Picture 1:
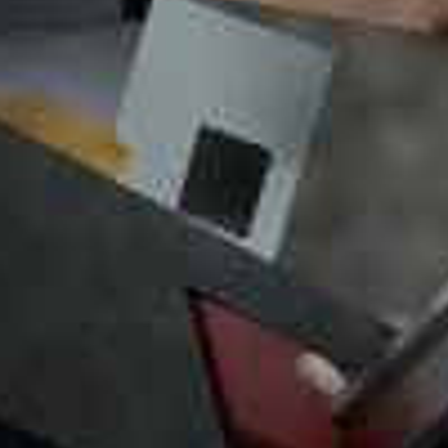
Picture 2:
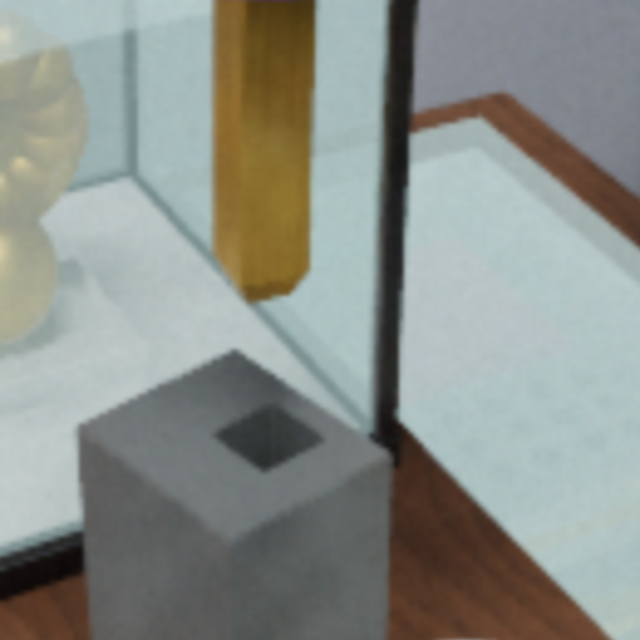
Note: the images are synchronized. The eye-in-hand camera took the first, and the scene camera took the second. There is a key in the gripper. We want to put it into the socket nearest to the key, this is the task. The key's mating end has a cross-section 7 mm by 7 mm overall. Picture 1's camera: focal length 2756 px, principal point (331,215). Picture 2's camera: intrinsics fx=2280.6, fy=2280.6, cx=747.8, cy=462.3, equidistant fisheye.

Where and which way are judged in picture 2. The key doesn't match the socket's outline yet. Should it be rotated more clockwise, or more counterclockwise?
It should be rotated more counterclockwise.
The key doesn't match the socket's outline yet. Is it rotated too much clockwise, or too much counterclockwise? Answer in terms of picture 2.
It's rotated too much clockwise.
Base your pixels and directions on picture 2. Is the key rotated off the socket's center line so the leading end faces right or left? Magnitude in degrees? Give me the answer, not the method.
0 deg
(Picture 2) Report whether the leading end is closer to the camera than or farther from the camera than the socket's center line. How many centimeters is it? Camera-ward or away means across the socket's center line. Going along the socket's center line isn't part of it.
Farther, 0.02 cm
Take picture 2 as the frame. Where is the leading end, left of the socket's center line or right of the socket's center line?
Left
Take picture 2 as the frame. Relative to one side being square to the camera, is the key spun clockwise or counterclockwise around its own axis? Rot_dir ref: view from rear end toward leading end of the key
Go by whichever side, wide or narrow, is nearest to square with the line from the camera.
Counterclockwise
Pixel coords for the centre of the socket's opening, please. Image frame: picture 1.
(223,181)
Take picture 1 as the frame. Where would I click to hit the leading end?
(104,164)
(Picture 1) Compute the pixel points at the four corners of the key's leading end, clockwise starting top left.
(98,116), (143,155), (110,213), (65,173)
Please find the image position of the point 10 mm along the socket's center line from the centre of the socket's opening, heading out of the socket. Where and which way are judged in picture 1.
(156,176)
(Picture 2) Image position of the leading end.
(261,288)
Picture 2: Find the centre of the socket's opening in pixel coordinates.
(268,437)
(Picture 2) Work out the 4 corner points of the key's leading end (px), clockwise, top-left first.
(221,280), (276,267), (301,297), (245,311)
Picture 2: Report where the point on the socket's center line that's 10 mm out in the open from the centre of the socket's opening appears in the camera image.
(268,352)
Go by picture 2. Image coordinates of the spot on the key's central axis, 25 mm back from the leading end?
(263,48)
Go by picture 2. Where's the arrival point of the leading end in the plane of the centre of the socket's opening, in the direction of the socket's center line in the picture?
(261,436)
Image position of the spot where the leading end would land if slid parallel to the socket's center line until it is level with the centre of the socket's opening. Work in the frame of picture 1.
(221,173)
